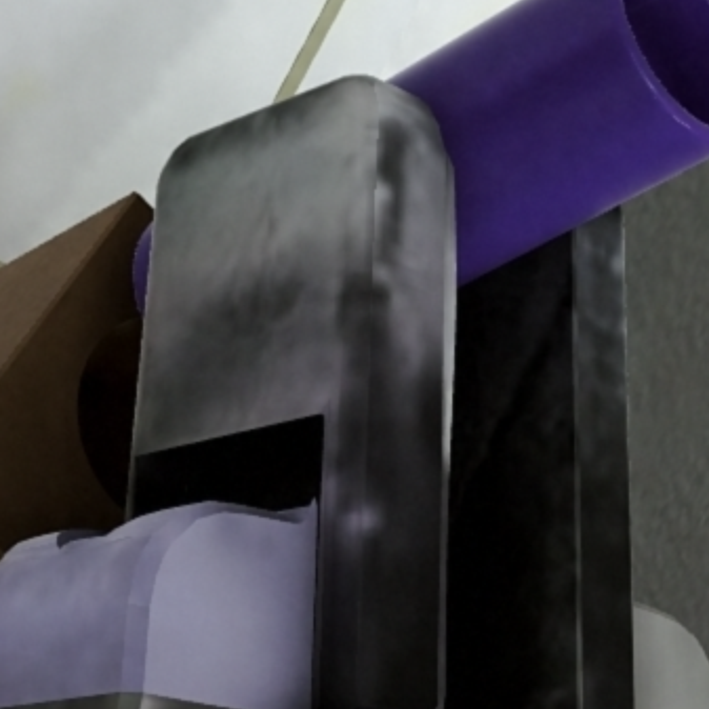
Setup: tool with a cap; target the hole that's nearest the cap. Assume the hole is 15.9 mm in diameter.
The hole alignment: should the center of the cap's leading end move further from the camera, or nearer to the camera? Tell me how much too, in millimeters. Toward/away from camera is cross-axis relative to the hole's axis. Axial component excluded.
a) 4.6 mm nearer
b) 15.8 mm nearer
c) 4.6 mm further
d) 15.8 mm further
a
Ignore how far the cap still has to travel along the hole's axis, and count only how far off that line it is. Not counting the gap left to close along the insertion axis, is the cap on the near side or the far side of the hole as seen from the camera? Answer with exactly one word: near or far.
far
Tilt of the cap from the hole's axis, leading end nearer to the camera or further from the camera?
Nearer
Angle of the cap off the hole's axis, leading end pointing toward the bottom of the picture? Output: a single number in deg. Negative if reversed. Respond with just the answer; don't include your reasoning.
+3
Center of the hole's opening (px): (169, 422)
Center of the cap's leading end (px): (208, 302)
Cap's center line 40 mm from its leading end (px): (632, 65)
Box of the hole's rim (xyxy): [77, 315, 255, 532]
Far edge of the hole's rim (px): (243, 386)
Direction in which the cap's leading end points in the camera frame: [-0.71, 0.45, 0.54]
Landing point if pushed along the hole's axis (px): (177, 317)
